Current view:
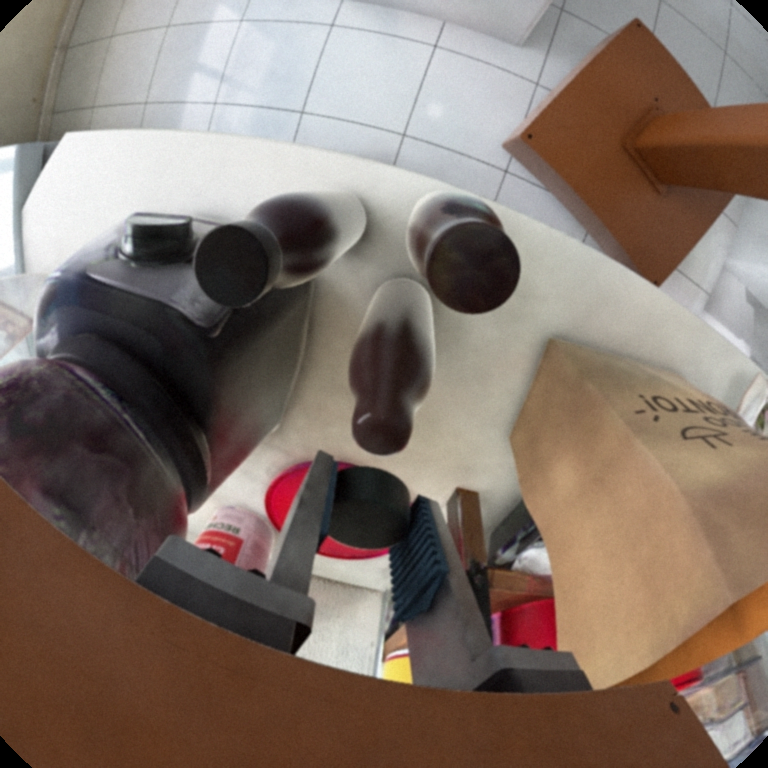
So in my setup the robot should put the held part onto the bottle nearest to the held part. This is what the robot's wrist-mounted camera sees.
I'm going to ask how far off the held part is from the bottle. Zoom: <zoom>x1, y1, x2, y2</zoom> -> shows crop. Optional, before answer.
<zoom>270, 380, 450, 560</zoom>
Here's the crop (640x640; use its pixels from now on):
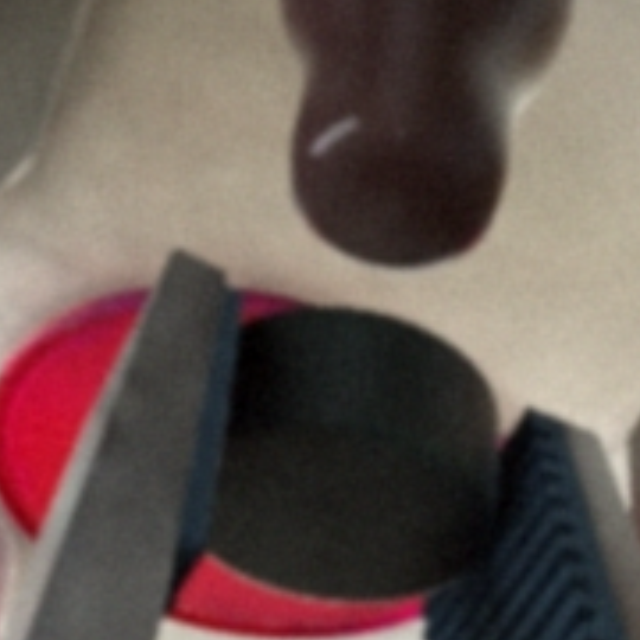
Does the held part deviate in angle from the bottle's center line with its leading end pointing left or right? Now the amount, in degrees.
0.0°
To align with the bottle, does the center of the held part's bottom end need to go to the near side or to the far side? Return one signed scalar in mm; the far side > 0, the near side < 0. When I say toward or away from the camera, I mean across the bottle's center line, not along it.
-4
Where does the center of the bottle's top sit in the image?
[391, 208]
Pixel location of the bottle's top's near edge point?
[403, 137]
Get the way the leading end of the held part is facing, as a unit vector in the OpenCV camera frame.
[0.10, -0.54, 0.84]
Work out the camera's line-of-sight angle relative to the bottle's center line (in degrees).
40.1°
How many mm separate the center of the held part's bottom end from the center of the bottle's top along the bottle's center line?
28 mm
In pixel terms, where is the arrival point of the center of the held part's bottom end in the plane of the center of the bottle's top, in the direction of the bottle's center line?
[378, 231]
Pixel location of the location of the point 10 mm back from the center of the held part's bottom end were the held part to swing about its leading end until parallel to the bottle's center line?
[334, 482]
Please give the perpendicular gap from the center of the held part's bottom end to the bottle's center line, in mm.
4 mm
